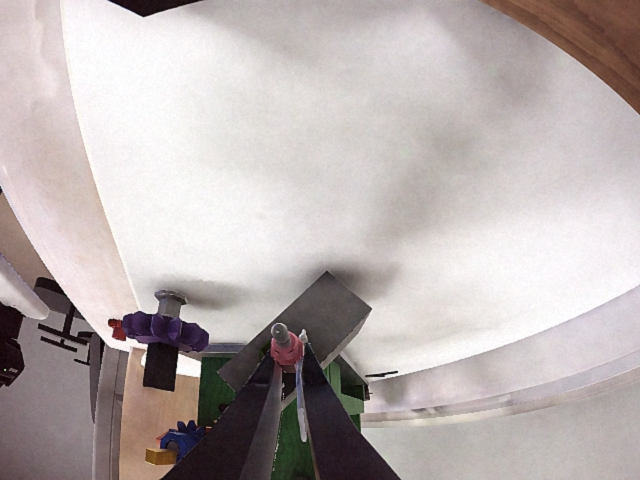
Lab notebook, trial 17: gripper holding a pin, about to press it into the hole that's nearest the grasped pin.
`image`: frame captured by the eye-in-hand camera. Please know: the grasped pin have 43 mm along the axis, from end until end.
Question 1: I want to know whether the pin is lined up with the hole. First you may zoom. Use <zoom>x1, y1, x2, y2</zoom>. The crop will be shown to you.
<zoom>230, 300, 340, 410</zoom>
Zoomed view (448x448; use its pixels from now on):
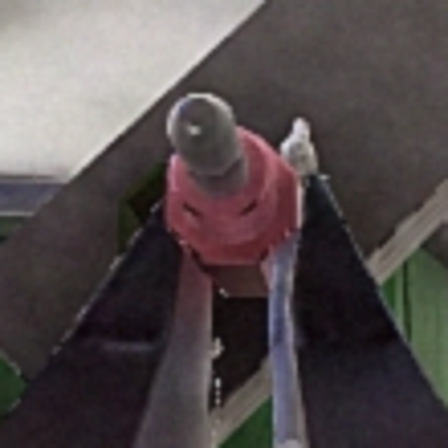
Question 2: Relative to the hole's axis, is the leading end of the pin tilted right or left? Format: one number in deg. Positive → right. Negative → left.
1
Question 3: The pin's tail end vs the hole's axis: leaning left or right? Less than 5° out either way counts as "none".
none
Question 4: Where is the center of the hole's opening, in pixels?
[184, 226]
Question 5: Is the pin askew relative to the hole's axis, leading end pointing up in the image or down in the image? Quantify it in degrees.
0°
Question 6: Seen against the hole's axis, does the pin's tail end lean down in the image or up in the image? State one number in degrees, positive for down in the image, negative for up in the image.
0
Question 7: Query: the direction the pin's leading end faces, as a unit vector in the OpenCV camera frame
[-0.01, 0.53, 0.85]
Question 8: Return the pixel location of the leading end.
[250, 243]
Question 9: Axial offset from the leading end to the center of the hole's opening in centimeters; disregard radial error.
Unclear from nearly end-on: about 0.30 to 1.70 cm. A look from the side would settle it.
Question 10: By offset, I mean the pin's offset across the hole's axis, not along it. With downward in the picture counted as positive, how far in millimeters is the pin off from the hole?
+3.0 mm
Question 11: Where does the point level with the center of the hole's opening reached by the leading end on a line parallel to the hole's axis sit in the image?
[255, 259]
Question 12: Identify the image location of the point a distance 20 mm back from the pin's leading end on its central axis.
[230, 197]
